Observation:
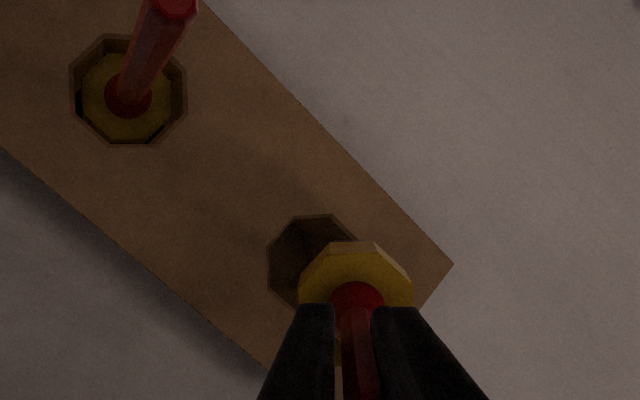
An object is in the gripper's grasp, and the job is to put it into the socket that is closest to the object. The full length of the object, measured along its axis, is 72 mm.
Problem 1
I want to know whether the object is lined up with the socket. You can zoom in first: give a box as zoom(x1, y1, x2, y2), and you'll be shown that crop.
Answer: zoom(130, 20, 510, 400)
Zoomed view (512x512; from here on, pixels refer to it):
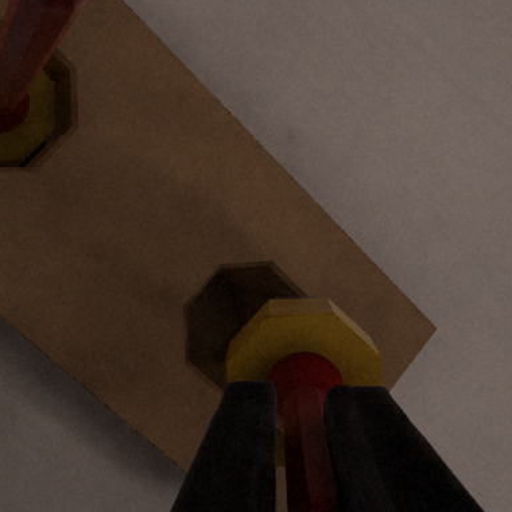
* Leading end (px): [296, 341]
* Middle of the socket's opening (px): [248, 329]
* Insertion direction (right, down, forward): [-0.37, -0.02, 0.93]
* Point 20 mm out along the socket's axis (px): [291, 343]
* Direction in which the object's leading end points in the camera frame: [0.02, -0.10, 1.00]
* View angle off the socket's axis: 22.4 deg
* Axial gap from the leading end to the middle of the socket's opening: 19 mm
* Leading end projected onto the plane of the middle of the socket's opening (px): [257, 328]

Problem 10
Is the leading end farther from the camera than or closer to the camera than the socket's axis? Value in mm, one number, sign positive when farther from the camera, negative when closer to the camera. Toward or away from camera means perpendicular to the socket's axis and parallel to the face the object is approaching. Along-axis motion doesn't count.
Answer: 2

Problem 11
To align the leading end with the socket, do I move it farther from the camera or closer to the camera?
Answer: Closer

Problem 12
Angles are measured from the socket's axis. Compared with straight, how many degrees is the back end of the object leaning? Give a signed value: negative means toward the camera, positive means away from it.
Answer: -20.1°

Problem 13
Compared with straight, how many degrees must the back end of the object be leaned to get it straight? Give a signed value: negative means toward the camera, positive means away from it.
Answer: +20.1°
